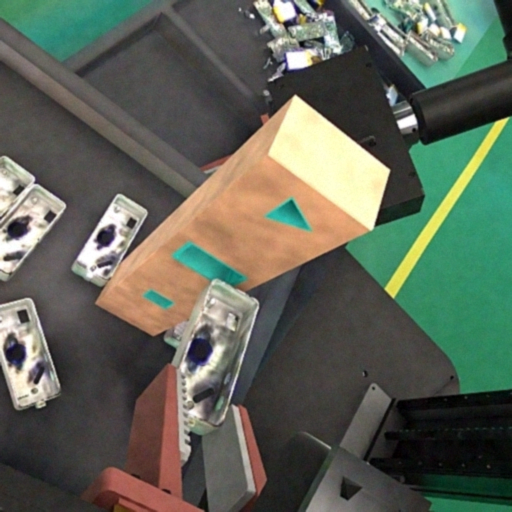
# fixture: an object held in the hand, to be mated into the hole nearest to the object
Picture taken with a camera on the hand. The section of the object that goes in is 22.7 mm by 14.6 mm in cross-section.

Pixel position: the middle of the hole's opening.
[208, 267]
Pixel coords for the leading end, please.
[231, 293]
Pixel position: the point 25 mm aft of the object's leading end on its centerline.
[213, 344]
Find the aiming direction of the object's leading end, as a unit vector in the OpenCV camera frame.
[0.26, -0.76, 0.60]
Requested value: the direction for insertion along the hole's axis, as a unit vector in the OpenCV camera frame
[0.34, -0.80, 0.49]
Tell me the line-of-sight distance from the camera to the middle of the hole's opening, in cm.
22.6 cm
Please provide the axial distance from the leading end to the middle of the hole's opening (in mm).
7.5
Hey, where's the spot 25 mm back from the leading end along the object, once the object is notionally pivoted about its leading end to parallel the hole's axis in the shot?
[208, 345]
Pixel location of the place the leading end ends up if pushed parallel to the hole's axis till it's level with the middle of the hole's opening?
[237, 278]
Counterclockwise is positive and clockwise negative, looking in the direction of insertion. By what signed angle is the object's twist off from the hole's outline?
+5°
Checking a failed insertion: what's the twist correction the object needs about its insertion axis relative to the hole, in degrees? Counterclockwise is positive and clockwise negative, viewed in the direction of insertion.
-5°
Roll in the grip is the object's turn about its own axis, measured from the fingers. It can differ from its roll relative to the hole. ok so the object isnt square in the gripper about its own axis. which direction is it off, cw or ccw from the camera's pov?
ccw
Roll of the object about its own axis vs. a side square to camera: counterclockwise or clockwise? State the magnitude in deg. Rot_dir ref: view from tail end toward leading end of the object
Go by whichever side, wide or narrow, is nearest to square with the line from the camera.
16° clockwise
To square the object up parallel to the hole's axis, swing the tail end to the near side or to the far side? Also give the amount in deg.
7° to the far side
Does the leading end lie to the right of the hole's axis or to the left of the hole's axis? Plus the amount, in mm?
13.3 mm right
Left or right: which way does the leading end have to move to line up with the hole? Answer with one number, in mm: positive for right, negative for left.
-13.3
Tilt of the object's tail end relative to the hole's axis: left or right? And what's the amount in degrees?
3° right
